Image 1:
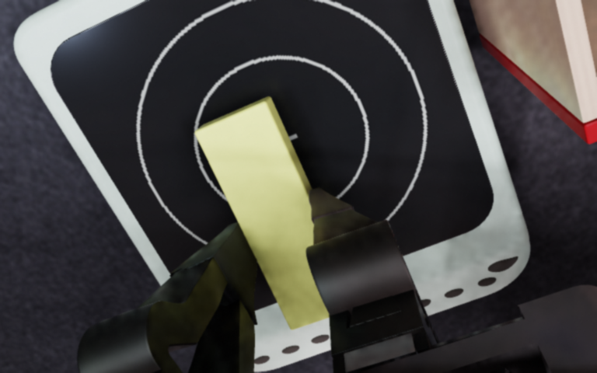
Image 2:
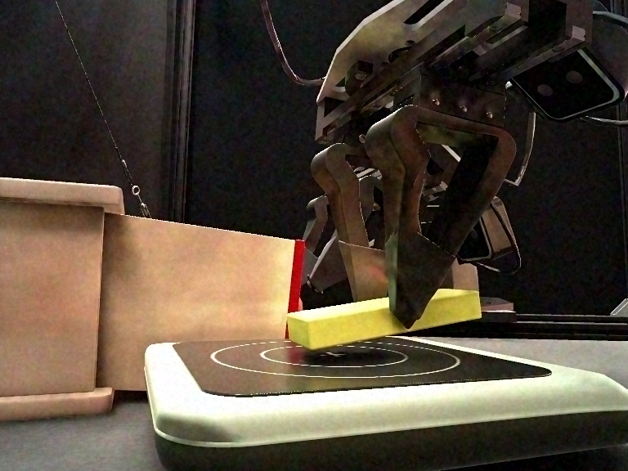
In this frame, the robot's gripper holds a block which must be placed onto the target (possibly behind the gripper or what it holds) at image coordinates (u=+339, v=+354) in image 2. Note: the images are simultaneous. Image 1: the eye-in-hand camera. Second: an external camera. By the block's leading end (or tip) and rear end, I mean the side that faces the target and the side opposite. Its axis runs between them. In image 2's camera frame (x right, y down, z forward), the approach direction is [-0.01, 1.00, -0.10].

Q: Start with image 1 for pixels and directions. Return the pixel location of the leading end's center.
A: (282, 211)

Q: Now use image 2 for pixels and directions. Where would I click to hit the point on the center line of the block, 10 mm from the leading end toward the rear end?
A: (384, 305)

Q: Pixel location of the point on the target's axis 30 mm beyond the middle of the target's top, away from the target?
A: (340, 283)

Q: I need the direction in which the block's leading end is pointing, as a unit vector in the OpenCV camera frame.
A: [0.11, 0.99, -0.02]

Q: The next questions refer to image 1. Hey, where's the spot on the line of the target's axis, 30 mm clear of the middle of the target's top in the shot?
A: (281, 182)

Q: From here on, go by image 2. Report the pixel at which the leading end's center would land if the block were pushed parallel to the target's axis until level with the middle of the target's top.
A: (386, 355)

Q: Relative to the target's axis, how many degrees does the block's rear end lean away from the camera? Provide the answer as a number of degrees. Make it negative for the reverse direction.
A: -5

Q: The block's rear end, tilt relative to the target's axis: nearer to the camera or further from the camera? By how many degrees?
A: 5° nearer

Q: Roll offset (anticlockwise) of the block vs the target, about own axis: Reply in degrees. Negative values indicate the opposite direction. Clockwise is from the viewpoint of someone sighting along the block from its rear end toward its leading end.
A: 0

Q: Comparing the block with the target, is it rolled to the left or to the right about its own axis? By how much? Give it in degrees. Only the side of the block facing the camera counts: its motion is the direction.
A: 0°

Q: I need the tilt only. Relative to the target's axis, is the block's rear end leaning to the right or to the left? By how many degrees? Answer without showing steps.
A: 7° left

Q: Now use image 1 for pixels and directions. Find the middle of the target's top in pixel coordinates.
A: (284, 148)

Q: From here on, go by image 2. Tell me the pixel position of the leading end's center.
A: (386, 329)

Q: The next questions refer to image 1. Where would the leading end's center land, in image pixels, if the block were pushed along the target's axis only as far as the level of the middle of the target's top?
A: (283, 198)
